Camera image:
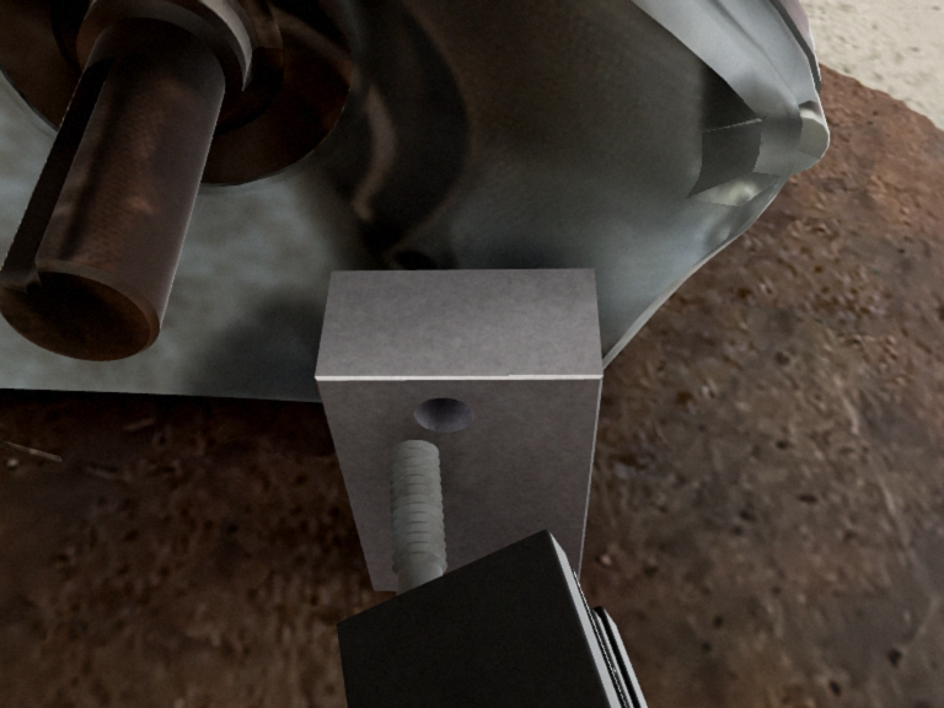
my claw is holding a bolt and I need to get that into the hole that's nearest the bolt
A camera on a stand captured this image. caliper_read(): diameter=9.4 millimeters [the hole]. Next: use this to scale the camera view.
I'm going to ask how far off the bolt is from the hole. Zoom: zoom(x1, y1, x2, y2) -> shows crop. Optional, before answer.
zoom(190, 300, 540, 650)
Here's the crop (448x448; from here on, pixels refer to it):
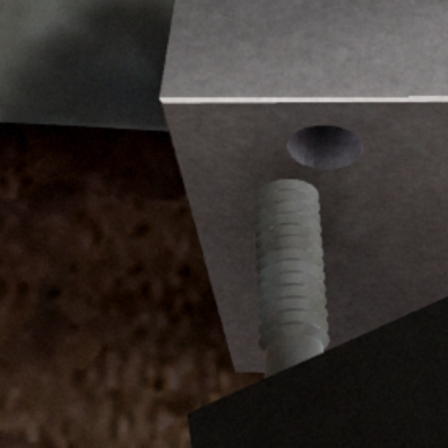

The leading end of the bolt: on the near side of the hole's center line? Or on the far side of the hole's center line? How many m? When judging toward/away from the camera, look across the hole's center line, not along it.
Near side, 0.0003 m

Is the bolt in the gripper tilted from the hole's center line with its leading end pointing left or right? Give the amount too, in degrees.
Left, 6°

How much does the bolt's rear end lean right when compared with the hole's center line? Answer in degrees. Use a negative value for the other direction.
6

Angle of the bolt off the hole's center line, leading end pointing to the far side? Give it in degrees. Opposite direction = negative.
3

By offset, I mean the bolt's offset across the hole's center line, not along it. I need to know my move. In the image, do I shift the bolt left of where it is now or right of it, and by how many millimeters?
Right of it, 4.4 mm

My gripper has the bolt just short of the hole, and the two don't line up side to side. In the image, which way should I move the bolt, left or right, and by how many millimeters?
Right, 4.4 mm

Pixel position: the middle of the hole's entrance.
(325, 147)

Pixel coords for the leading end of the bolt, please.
(286, 198)

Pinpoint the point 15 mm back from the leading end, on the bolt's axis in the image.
(292, 308)

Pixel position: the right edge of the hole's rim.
(363, 149)

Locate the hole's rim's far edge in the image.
(323, 169)

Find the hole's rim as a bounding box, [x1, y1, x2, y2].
[287, 125, 363, 169]

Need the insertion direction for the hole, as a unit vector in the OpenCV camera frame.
[0.02, -0.78, 0.63]

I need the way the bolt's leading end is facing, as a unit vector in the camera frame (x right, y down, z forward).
[-0.08, -0.75, 0.66]

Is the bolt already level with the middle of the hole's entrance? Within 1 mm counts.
No

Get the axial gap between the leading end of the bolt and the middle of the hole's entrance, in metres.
0.0079 m

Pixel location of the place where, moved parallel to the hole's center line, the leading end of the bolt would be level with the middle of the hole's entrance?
(290, 144)

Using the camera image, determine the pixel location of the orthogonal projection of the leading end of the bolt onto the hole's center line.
(323, 201)

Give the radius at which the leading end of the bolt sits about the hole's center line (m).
0.0044 m
